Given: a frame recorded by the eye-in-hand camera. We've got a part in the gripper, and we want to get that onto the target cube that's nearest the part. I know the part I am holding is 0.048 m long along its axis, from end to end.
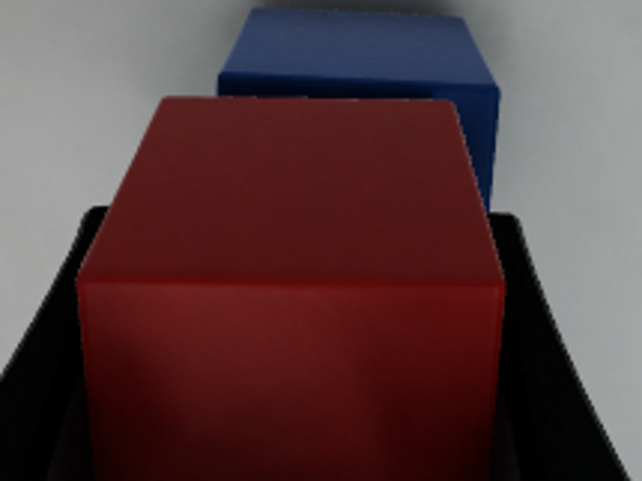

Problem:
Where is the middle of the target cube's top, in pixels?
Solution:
x=352, y=212
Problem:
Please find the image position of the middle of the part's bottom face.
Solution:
x=307, y=218
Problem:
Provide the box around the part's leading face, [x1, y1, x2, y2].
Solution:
[160, 93, 454, 331]
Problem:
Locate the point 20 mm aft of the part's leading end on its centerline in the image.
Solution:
x=302, y=292
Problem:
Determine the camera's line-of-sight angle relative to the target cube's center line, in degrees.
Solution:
27
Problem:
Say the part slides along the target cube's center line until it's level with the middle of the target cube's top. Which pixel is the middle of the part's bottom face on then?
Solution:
x=308, y=208
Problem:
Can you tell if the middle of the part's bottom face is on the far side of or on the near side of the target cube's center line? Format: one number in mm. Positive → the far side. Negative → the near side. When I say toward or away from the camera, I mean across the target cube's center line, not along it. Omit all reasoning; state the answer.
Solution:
-0.2
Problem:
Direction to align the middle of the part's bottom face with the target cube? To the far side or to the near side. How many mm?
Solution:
0.2 mm to the far side
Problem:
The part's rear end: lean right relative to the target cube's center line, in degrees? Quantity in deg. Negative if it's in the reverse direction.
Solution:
+1
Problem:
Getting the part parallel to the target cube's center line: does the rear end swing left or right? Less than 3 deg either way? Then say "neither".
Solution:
neither
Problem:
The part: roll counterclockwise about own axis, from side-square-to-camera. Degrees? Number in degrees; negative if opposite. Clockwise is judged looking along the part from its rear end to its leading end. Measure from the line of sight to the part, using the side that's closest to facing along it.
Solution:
+3
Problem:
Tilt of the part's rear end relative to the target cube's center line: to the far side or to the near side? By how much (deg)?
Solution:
5 deg to the far side
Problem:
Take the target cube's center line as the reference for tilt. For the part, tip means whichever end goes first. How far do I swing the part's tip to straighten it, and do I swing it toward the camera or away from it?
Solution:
5°, away from the camera
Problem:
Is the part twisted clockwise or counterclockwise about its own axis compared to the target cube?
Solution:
counterclockwise
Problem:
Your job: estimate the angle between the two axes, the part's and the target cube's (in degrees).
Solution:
5
